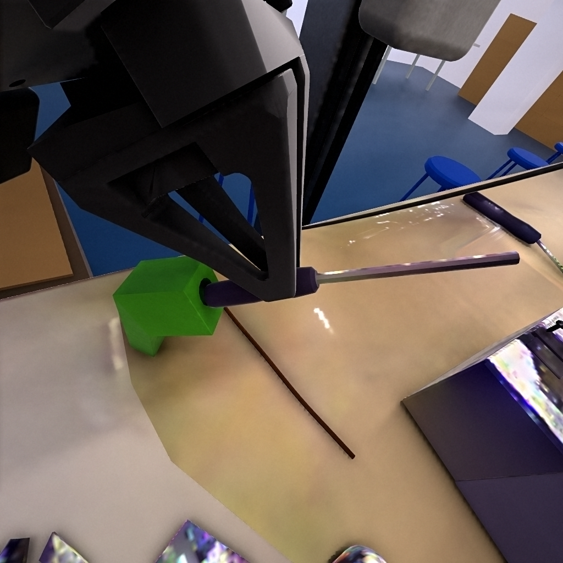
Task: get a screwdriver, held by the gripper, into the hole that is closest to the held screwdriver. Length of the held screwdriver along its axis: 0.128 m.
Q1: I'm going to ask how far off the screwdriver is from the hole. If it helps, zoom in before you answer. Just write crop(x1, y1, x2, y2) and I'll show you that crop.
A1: crop(170, 230, 270, 330)
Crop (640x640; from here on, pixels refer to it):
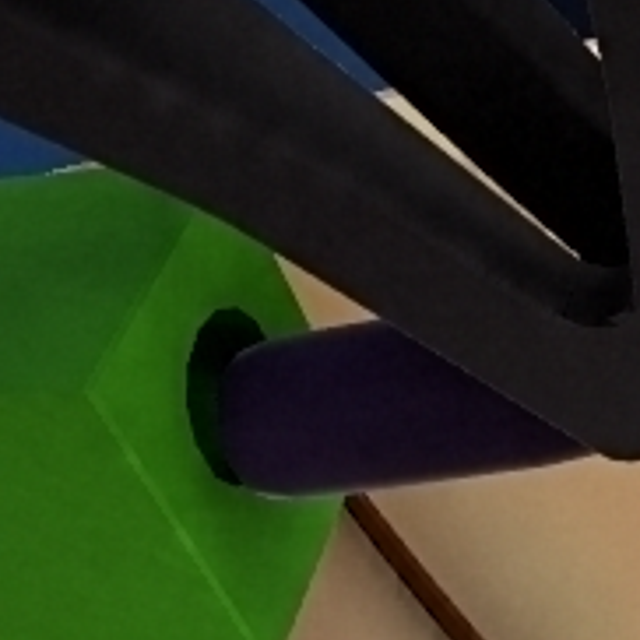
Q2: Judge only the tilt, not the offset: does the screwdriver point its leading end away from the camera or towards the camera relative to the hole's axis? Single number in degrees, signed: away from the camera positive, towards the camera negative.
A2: 3
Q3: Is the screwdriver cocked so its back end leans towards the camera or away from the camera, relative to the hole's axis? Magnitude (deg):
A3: Towards, 3°
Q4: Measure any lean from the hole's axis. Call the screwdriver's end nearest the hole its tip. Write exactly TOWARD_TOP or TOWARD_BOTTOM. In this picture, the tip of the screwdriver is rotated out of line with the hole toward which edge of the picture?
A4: TOWARD_BOTTOM
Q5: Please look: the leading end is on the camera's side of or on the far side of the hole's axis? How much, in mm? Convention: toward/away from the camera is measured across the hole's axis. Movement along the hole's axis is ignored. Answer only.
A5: Camera's side, 2 mm
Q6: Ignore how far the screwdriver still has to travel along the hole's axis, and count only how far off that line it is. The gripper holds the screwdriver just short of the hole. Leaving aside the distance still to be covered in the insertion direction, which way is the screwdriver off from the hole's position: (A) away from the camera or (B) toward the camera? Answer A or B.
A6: B
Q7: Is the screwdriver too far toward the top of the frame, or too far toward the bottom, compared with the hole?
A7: Too far toward the bottom
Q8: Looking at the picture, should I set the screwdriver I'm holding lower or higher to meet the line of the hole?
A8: higher
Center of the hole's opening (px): (236, 396)
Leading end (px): (248, 424)
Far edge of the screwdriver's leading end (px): (290, 420)
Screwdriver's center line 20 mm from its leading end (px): (475, 392)
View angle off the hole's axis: 59°
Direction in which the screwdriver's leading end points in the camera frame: [-0.94, 0.14, 0.32]
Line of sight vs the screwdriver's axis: 56°
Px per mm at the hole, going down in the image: 12.5
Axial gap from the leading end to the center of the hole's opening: 2 mm
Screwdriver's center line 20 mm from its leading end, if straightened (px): (483, 410)
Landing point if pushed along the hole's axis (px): (223, 425)
